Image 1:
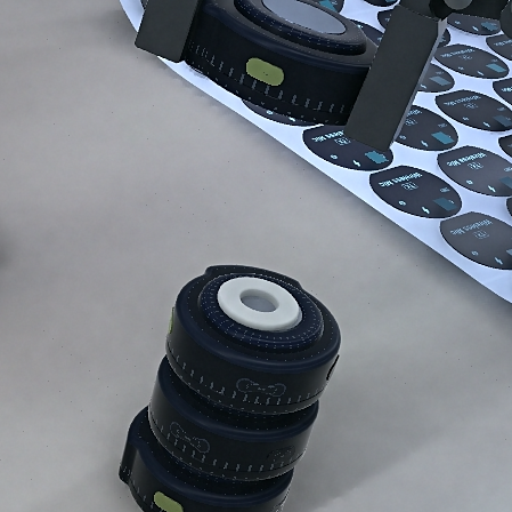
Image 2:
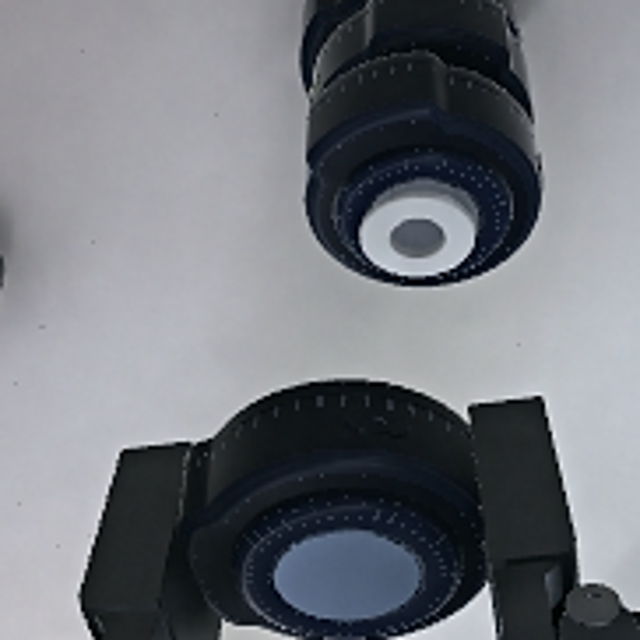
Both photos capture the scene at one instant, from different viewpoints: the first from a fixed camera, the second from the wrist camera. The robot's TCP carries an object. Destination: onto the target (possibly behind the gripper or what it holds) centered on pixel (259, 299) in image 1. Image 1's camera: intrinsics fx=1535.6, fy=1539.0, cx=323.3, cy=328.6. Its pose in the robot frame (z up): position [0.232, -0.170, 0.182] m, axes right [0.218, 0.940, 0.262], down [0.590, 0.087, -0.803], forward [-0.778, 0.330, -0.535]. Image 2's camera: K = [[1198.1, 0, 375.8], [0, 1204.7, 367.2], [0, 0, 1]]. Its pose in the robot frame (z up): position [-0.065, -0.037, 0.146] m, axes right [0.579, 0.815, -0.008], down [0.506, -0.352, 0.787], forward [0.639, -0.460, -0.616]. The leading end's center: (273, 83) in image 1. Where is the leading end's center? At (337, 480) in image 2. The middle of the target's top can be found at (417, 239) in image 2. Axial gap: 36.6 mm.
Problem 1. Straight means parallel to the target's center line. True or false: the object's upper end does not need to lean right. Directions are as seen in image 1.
true

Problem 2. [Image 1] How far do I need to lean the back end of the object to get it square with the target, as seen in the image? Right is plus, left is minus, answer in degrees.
-4°

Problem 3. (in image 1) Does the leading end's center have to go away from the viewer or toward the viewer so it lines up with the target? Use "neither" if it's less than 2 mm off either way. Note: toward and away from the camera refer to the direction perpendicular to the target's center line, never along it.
Toward

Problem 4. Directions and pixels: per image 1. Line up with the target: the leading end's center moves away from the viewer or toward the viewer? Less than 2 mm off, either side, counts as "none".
Toward

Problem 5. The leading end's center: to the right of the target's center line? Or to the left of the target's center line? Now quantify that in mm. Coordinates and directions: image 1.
7.5 mm left

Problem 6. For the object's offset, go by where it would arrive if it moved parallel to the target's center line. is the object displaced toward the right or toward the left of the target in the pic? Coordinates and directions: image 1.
toward the left

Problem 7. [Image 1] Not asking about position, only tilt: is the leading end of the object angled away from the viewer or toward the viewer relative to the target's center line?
Toward

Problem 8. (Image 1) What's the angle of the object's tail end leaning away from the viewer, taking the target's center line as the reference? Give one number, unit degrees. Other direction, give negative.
7
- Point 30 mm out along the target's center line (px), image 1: (304, 146)
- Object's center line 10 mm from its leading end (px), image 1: (294, 25)
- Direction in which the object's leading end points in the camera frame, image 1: [-0.34, 0.84, 0.42]
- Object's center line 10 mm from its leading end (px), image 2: (337, 561)
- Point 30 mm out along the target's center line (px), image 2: (421, 443)
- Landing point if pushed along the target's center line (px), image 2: (346, 222)
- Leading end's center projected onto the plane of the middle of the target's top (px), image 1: (221, 271)

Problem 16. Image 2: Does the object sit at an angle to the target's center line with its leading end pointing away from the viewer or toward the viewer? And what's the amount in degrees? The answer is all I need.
8 degrees away

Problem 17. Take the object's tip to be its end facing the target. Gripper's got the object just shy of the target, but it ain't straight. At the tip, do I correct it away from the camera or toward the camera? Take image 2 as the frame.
Toward
